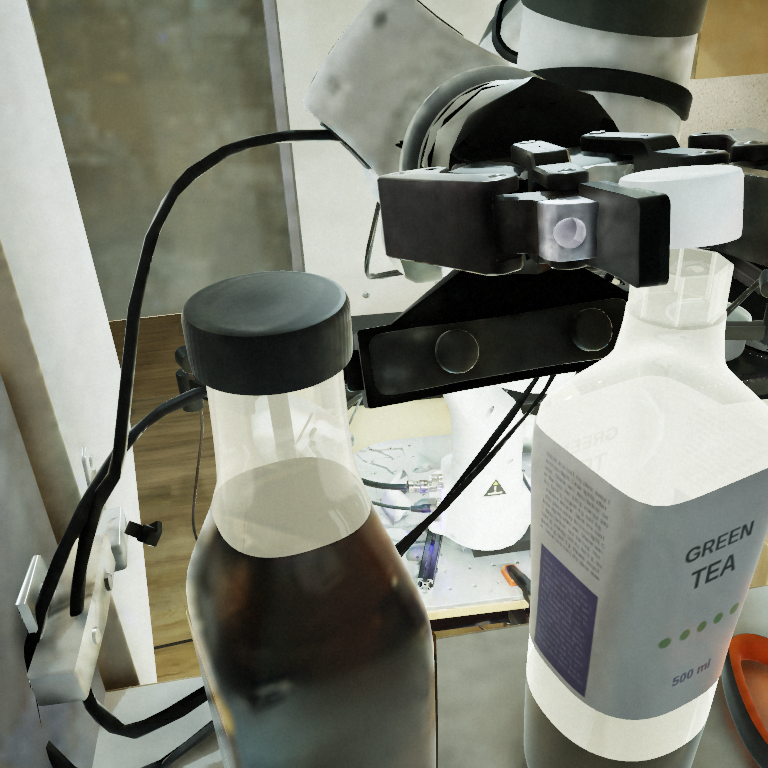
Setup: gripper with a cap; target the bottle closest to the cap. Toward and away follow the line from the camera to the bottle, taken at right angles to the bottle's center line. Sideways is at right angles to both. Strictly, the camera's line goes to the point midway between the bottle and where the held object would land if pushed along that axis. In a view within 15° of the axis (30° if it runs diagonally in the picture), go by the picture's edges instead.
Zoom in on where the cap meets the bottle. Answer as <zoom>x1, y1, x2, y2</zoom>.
<zoom>568, 130, 768, 330</zoom>
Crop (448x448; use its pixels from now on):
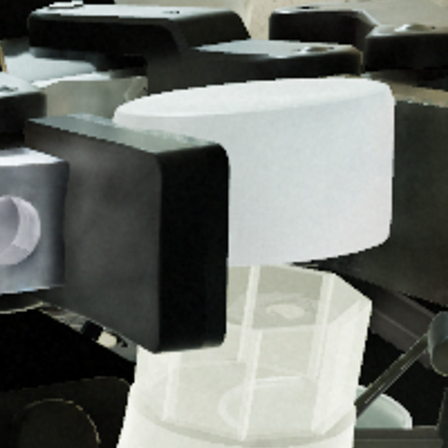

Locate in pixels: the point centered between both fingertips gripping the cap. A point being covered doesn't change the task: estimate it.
(350, 237)

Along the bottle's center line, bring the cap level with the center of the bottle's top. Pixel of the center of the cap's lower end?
(242, 286)

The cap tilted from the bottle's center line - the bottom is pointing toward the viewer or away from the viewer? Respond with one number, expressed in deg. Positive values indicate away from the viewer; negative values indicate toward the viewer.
-8

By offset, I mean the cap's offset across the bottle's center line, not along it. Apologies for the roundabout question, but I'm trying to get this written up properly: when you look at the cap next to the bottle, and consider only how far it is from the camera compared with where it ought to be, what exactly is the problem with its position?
It's too far from the camera

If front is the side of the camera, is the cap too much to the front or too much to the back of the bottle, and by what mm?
Too much to the back, 2 mm.

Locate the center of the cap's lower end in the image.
(248, 241)

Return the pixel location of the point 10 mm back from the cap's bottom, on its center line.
(248, 155)

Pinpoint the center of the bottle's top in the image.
(256, 294)

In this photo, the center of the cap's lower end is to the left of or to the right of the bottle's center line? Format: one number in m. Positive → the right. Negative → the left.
-0.002
